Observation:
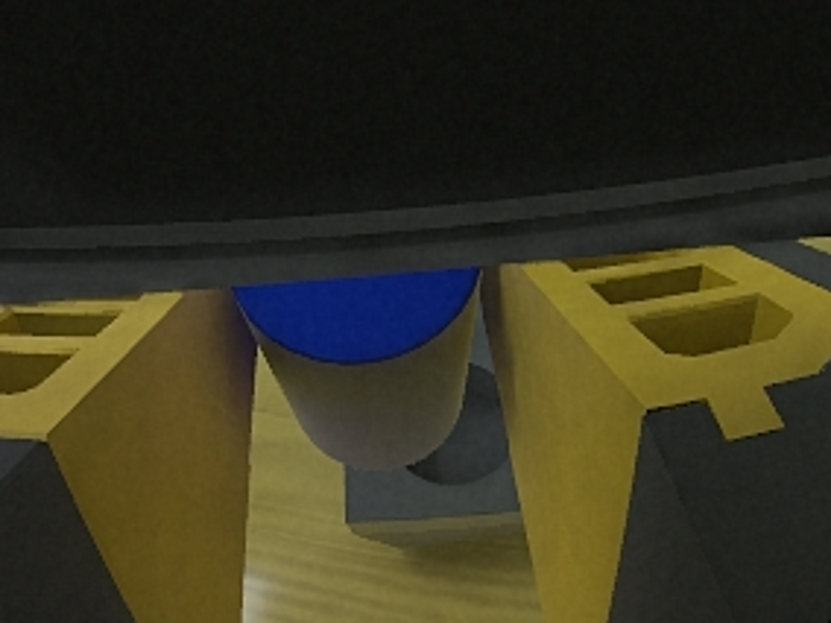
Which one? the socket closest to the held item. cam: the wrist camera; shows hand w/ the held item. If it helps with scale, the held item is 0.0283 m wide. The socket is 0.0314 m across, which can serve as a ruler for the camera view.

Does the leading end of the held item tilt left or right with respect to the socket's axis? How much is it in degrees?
Left, 0.2°

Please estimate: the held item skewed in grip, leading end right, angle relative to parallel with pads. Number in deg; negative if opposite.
-0.4

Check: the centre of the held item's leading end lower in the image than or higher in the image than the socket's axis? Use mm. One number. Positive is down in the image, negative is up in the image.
10

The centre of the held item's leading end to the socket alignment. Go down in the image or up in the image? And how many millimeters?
Up, 10 mm
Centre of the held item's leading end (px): (377, 390)
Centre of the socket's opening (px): (452, 421)
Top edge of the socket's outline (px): (450, 360)
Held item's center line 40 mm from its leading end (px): (362, 301)
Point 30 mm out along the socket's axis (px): (455, 387)
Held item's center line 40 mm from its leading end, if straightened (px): (361, 303)
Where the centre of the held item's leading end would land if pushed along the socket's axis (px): (391, 461)
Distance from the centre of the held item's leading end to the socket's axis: 17 mm
